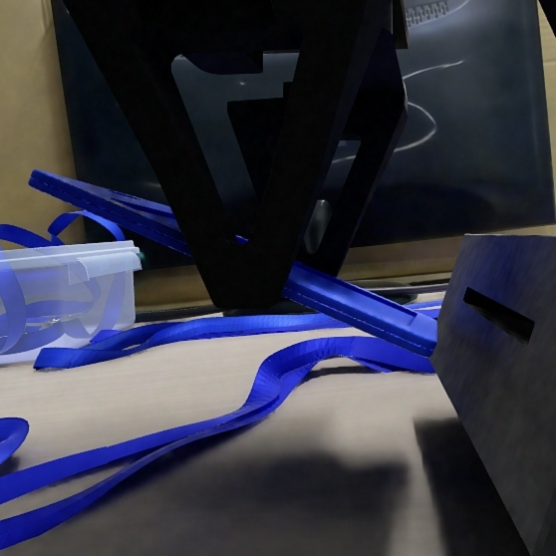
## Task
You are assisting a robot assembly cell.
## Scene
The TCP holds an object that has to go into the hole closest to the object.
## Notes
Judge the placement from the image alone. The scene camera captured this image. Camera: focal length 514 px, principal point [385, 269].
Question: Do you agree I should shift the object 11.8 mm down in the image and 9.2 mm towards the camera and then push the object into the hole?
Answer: No. That move goes the wrong way. Swing the object's rear end 6° down in the image and 9° towards the camera, pivoting on its leading end. Twist it 2° clockwise, as seen from its rear end. Shift the object 11.8 mm up in the image and 9.2 mm towards the camera. Then slide it straight in.

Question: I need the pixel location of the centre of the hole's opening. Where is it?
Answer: [489, 309]

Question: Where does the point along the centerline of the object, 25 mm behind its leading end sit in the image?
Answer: [357, 302]

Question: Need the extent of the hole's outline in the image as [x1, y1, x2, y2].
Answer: [462, 286, 535, 347]

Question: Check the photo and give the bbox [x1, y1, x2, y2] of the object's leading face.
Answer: [430, 320, 438, 360]

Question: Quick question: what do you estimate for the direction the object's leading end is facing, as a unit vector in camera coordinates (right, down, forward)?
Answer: [0.92, 0.39, -0.10]

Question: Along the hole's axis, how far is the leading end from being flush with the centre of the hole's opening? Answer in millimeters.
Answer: 10.6 mm

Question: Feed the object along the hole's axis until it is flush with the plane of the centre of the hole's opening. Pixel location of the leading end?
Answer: [469, 346]
